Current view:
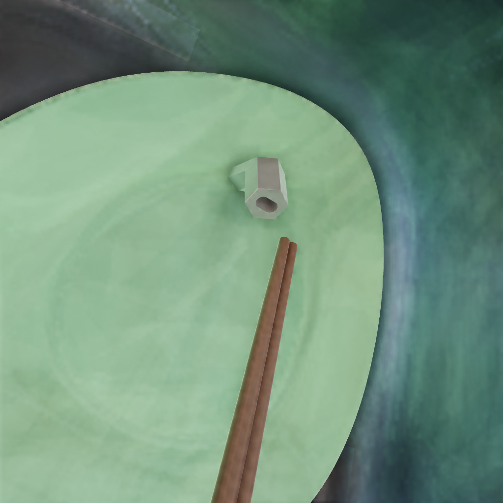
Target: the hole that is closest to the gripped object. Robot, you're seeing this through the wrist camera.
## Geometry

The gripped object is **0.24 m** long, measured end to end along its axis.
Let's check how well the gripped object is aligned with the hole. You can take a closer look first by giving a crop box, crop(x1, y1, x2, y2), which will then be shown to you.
crop(210, 160, 350, 300)
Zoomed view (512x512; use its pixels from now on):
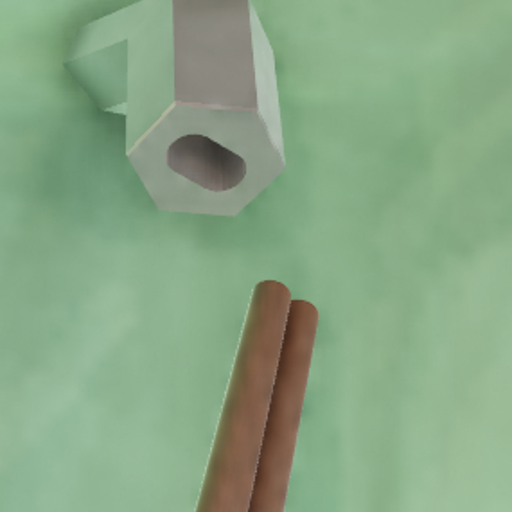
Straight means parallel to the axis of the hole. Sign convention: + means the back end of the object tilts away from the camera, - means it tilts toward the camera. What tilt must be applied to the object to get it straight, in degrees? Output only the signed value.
-2
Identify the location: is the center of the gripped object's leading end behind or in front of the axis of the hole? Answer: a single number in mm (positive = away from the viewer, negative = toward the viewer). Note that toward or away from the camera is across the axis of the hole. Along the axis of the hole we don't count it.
-2.3
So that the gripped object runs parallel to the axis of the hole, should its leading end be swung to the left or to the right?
left
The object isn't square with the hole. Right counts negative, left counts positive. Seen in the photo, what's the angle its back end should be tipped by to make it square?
-14°
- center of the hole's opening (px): [206, 163]
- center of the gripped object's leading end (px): [286, 299]
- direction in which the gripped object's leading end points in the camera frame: [0.23, -0.76, 0.60]
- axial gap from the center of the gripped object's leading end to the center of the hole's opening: 24.5 mm
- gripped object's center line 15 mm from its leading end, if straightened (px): [298, 417]
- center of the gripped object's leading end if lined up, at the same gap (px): [213, 319]
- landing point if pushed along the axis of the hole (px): [271, 143]
